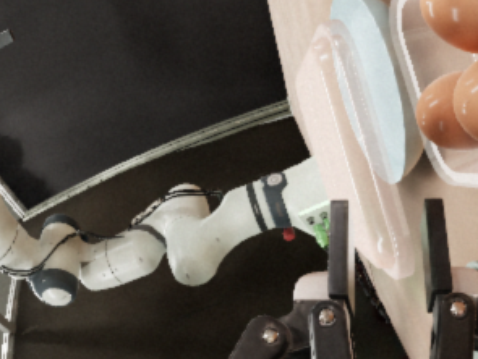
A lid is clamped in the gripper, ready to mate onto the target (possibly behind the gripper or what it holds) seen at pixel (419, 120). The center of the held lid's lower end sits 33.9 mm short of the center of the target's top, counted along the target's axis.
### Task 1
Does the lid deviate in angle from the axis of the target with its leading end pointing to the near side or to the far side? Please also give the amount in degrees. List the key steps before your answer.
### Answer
If it were straight, the lid would be seen about 79° from end-on
It's seen about 78° from end-on
Its back end leans 79 - 78 = 1° to the near side, so its leading end points to the far side
So: 1° to the far side

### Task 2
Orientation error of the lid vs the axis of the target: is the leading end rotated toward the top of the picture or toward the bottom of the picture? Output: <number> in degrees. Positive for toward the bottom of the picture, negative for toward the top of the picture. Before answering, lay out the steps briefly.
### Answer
Leading end at (353, 150)
10 mm back along its center line: (331, 157)
If it were straight, that would be at (331, 157)
The difference has a component of 0.2 px toward the top of the picture
At about 2.26 px/mm, that's 0.2 / 2.26 = 0.1 mm
Its back end leans asin(0.1 / 10) = 1° that way, so its leading end points toward the bottom of the picture
So: +1

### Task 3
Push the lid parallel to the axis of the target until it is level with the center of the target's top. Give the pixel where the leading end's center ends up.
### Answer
(421, 129)

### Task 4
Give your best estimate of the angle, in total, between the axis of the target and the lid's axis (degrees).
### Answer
1
